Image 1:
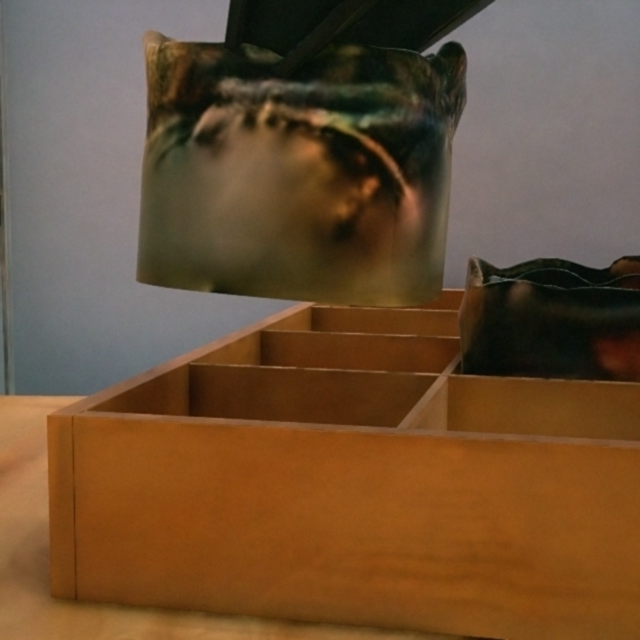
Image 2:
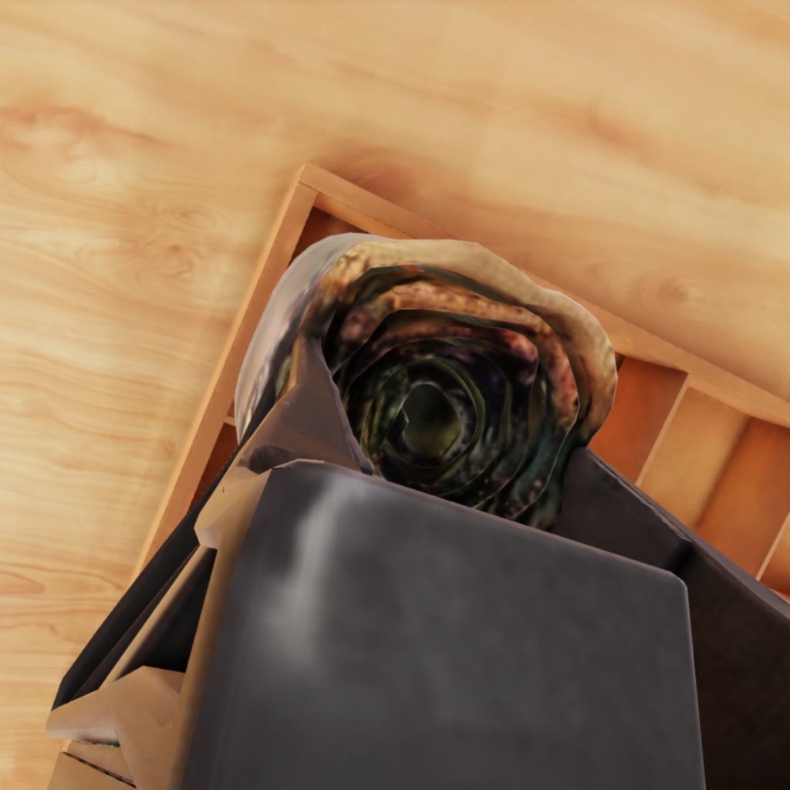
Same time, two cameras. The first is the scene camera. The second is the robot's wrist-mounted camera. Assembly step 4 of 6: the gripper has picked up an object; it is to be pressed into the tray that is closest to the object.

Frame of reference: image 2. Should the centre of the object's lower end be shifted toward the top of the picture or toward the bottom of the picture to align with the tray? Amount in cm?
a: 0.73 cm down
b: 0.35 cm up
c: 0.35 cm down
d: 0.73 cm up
b

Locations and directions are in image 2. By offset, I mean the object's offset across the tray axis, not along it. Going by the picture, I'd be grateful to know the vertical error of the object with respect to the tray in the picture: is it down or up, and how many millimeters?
Down, 3.5 mm

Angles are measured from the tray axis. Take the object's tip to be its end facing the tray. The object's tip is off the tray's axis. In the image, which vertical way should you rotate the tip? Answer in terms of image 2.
Down

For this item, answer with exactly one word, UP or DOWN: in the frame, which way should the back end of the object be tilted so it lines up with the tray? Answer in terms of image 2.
UP

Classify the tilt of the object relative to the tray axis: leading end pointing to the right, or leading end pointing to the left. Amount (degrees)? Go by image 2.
left, 0.1°

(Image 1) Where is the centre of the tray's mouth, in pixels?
[276, 392]

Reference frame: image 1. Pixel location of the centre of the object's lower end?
[294, 289]

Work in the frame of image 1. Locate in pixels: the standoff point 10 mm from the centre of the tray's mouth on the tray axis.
[276, 357]

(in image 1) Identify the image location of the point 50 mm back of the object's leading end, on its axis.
[306, 103]

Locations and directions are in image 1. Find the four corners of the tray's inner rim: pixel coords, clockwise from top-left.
[82, 413], [187, 363], [440, 375], [394, 430]

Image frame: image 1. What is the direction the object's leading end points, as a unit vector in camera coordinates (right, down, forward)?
[-0.07, 0.99, 0.11]

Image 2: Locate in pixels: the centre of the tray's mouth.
[379, 350]

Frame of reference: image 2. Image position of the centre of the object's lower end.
[377, 377]

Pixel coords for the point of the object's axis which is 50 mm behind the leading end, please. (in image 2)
[426, 429]

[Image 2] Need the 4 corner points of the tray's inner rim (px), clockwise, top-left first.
[317, 190], [522, 290], [433, 489], [225, 415]

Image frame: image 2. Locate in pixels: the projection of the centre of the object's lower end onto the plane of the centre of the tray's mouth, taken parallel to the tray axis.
[358, 361]

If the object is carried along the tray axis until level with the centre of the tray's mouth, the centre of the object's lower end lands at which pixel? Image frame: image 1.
[293, 397]

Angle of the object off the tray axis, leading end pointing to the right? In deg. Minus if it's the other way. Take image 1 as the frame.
-3.5

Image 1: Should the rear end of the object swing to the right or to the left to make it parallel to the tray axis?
left
